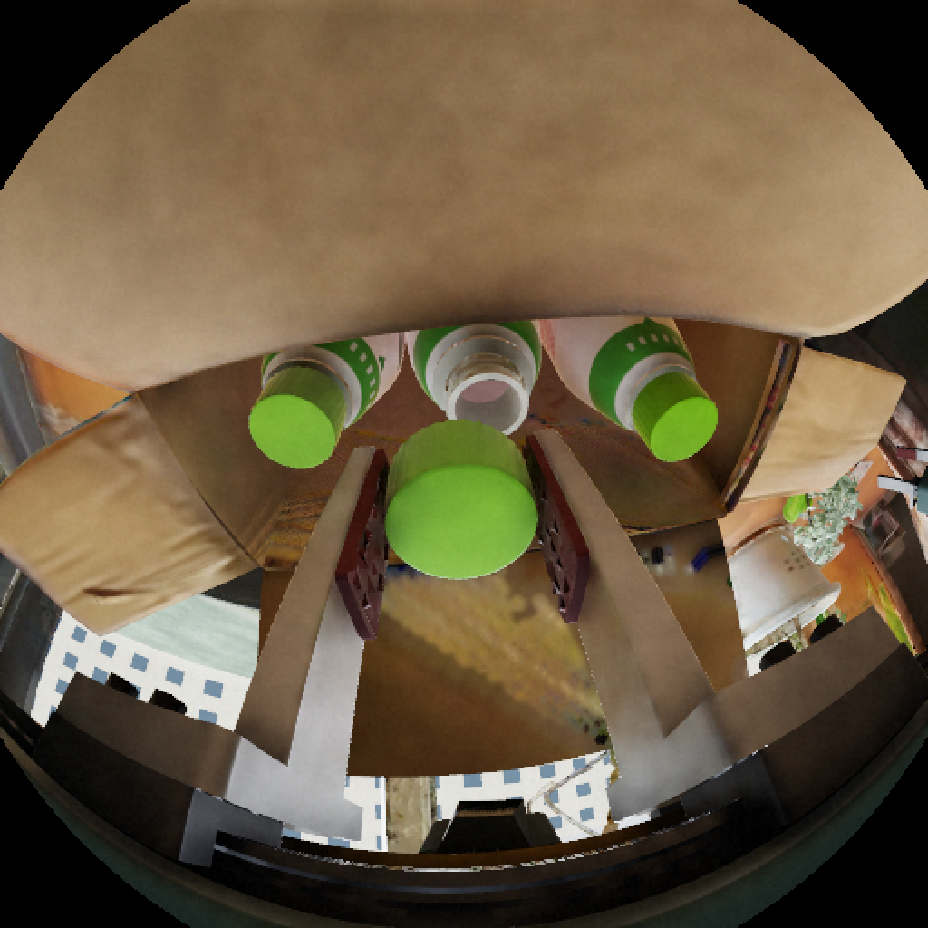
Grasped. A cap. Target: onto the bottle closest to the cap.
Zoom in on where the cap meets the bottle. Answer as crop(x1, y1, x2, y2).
crop(370, 290, 640, 560)
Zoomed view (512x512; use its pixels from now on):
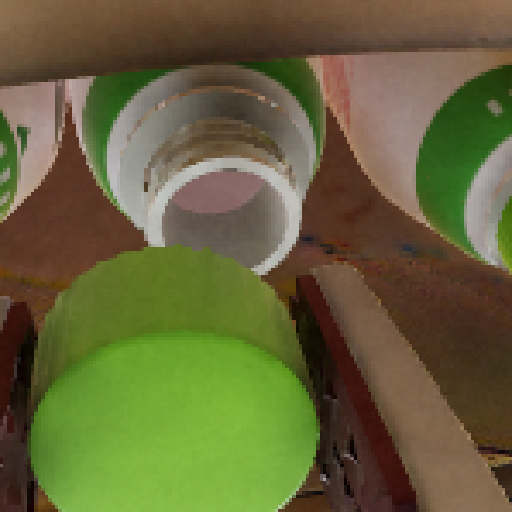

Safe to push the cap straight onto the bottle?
No. Tilt the cap's back end 10° farther from the camera, pivoting on its leading end. Shift the cap 10 mm right and 4 mm farther from the camera. Then slide it straight on.
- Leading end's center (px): (167, 364)
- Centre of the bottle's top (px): (225, 225)
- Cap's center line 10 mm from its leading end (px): (171, 416)
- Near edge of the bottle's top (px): (217, 157)
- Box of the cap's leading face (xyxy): [36, 245, 297, 460]
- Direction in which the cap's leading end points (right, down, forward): [-0.06, -0.53, 0.84]
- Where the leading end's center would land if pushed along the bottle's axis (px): (157, 211)
